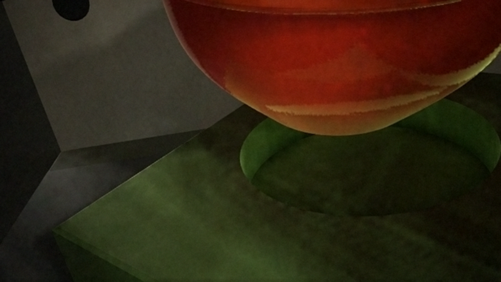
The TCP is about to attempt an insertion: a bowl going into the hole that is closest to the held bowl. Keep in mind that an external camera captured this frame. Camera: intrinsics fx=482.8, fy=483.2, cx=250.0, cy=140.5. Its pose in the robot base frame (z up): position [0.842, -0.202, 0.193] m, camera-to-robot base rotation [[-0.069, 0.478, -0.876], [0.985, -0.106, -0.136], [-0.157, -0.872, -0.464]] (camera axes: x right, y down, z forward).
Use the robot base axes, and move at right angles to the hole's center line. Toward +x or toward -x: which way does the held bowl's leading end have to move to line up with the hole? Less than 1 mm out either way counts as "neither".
+x
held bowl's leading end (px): [335, 92]

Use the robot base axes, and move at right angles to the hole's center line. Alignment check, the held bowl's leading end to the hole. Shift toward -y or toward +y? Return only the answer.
+y

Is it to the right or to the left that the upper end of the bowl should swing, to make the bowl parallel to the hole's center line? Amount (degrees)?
left, 5°

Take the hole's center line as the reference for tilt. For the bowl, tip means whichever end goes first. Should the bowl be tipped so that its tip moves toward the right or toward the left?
Its tip should move toward the right.

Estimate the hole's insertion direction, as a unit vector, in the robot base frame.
[0.00, 0.00, -1.00]

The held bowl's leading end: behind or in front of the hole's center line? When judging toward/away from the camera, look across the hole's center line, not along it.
behind
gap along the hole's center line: 14.8 mm

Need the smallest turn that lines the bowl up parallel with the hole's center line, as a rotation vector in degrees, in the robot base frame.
[4, -7, 0]
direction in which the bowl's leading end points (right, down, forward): [0.09, 0.81, 0.58]

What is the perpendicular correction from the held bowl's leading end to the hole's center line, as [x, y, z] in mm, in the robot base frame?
[6.2, 6.9, 0.0]
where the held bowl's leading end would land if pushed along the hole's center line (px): [338, 133]
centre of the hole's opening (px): [361, 139]

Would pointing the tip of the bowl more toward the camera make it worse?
No
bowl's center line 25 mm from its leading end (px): [336, 18]
